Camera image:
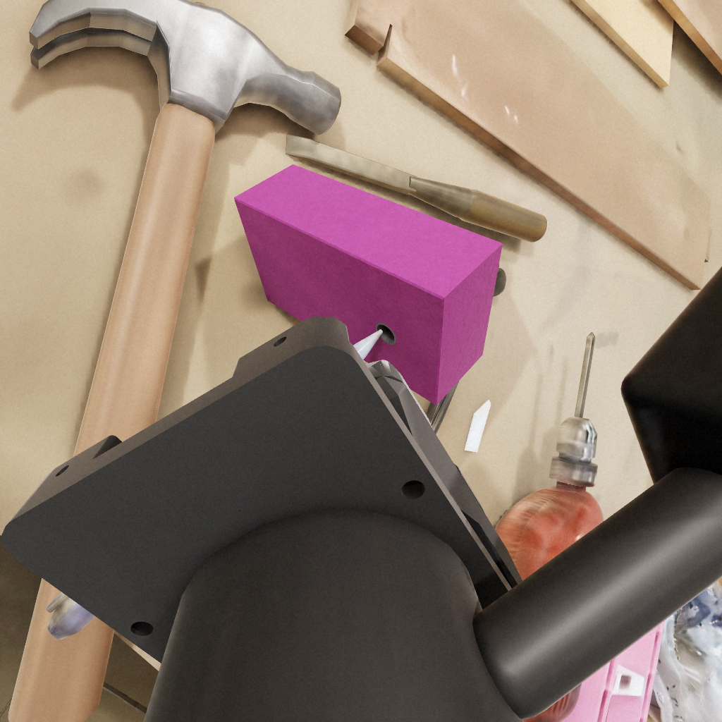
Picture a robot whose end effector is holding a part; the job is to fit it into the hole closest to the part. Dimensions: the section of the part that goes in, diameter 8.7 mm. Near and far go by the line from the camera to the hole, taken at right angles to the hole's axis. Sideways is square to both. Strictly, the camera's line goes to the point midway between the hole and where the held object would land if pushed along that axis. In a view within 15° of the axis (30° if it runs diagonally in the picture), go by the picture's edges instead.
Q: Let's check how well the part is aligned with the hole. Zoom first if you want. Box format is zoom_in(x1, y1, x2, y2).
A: zoom_in(320, 290, 420, 390)
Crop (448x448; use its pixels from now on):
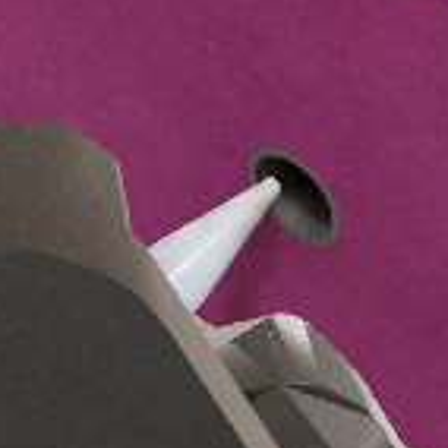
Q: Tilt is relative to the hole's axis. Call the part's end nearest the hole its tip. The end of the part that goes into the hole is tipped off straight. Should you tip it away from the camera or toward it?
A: away
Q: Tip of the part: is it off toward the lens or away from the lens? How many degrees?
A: Toward the lens, 5°
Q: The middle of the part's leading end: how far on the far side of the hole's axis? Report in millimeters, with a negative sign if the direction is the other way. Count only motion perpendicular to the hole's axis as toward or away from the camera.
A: 0.3
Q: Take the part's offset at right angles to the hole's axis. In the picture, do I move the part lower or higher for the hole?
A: Move it lower in the picture.
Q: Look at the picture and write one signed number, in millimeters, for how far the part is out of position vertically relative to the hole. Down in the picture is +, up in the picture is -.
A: -2.1 mm
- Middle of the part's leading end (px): (274, 184)
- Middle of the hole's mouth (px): (293, 197)
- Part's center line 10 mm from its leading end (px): (202, 250)
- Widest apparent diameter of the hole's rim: 101 px
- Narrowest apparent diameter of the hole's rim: 52 px
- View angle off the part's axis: 64°
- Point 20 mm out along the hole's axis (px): (150, 326)
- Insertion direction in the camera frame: [0.66, -0.61, 0.44]
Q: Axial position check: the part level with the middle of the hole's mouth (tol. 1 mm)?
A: Yes
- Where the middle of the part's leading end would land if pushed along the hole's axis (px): (277, 181)
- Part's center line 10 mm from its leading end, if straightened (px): (204, 246)
